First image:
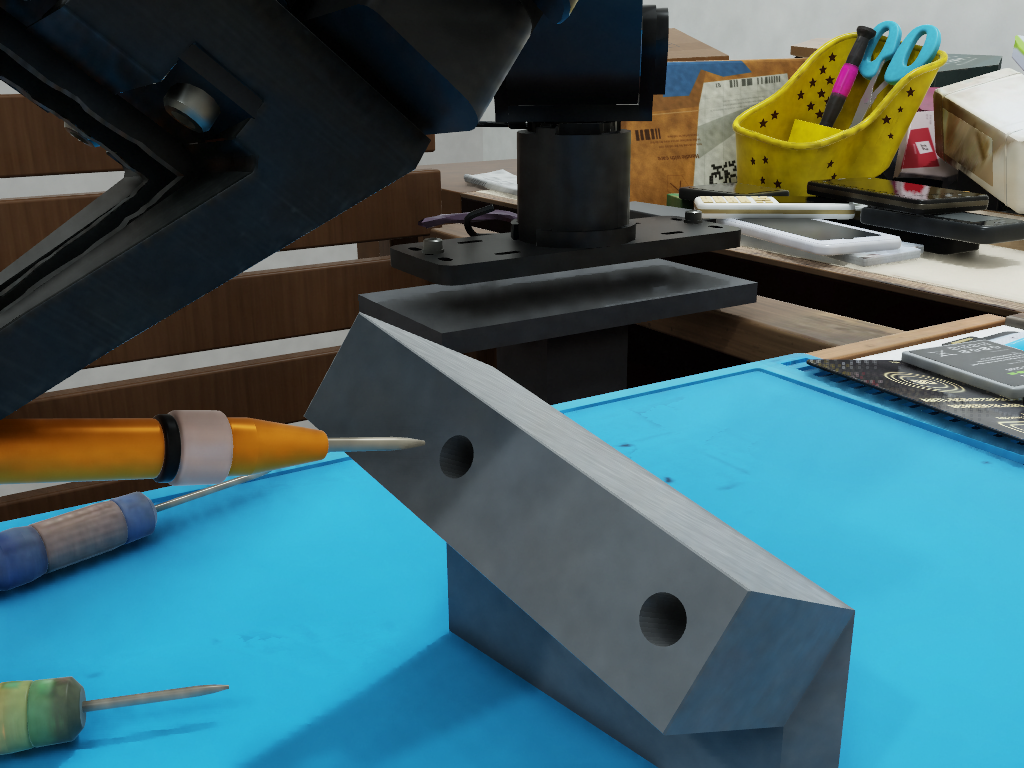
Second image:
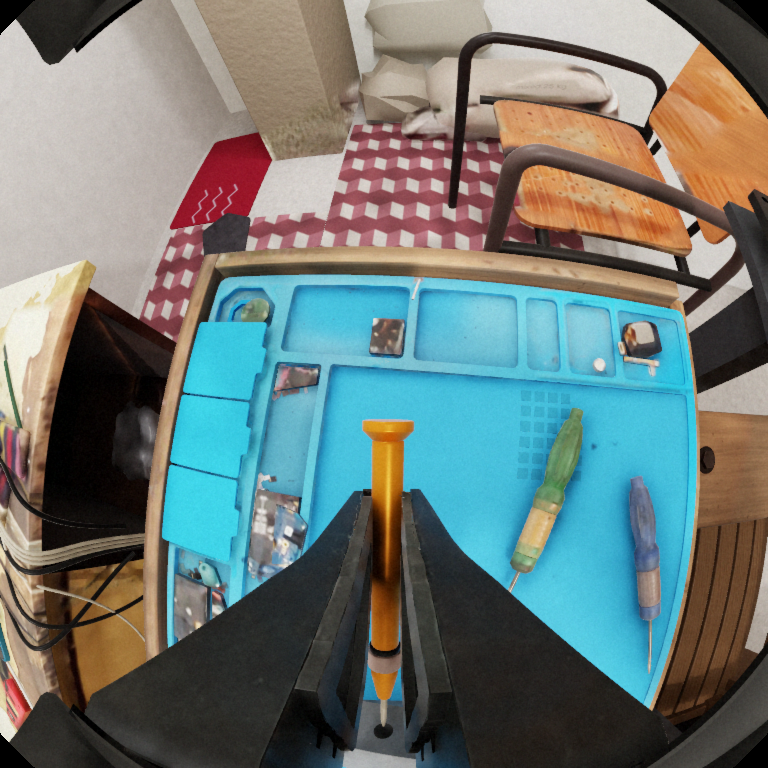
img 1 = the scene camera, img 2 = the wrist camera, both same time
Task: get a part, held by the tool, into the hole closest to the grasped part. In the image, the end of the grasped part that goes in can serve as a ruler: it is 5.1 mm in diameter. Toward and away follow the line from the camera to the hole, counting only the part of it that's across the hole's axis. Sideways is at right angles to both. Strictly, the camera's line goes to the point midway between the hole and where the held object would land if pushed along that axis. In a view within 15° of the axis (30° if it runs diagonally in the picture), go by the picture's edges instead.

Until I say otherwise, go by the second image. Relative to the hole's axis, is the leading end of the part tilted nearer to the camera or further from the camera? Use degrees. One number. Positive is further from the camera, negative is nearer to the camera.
-7

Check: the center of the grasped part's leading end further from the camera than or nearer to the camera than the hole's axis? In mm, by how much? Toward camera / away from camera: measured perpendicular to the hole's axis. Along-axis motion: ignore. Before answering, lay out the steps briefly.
The second image: leading end at (383, 725), hole at (383, 730)
The first image: leading end at (423, 443), hole at (456, 456)
Let g be the gap along the axis, d the offset away from the second image's camera, and s the offset to the right in the second image
s ≈ 1.1 mm
In the second image it looks 1.7 mm out along the axis: 0.44 g + 0.9 d - 0.01 s = 1.7
In the first image it looks 5.7 mm out along the axis: 0.66 g - 0.34 d + 0.67 s = 5.7
Solving: g = 6.8 mm, d = -1.4 mm
So: nearer, 1.4 mm

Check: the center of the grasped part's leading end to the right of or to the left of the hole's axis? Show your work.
Leading end at (383, 725), hole at (383, 730)
Gap along the axis ≈ 6.8 mm
Pushed straight in, it lands at (387, 732)
Its miss has a component of 2.9 px to the right
Scale that way ≈ 2.65 px/mm
Offset = 2.9 / 2.65 = 1.1 mm
So: right

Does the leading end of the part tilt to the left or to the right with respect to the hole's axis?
left
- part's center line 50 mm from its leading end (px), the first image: (102, 449)
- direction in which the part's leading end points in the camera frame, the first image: [0.79, 0.02, 0.61]
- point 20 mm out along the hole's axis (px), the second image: (369, 710)
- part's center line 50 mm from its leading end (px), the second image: (385, 626)
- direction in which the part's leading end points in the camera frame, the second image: [-0.01, 1.00, -0.05]
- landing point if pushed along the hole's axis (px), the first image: (450, 450)
